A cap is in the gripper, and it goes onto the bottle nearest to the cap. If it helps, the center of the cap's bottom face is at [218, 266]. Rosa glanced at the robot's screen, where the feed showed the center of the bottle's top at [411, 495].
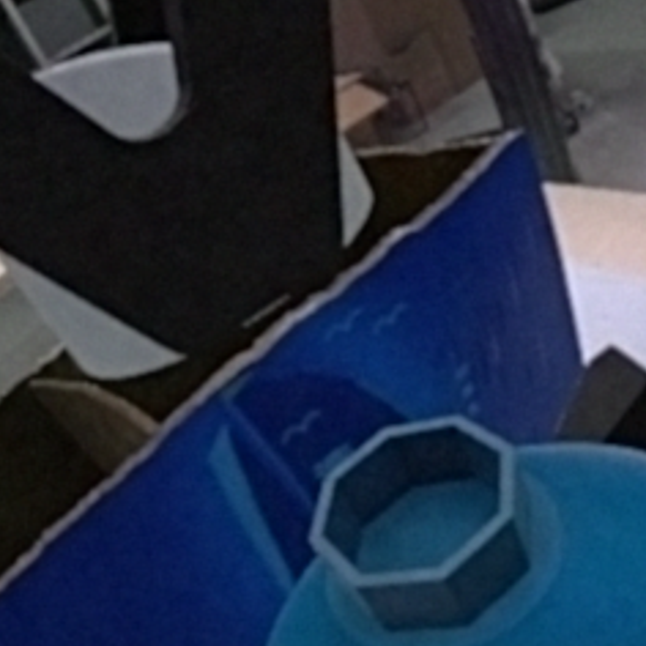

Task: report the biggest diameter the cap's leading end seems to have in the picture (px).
337 px

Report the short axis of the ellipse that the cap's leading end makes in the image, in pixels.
107 px

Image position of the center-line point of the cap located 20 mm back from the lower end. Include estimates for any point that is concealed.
[106, 85]

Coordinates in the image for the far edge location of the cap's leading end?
[202, 227]

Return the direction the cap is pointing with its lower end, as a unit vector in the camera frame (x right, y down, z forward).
[0.46, 0.74, 0.48]

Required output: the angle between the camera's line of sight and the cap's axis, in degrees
72°

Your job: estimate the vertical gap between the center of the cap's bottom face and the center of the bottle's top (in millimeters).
35.1 mm

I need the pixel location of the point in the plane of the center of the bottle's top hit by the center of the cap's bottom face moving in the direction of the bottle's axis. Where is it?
[357, 504]

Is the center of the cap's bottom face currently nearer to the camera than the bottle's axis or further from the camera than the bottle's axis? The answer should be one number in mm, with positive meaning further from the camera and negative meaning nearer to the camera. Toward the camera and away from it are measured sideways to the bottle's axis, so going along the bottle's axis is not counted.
3.1

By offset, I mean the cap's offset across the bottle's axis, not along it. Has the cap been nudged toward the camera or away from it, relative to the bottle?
Away from it

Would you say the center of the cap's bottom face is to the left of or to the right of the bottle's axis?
left

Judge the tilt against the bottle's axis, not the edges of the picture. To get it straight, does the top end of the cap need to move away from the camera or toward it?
Toward

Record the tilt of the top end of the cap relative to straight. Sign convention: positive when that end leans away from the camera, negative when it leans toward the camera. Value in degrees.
3°

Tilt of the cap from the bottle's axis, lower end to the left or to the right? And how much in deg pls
right, 1°

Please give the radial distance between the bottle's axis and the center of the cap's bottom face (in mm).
6.9 mm
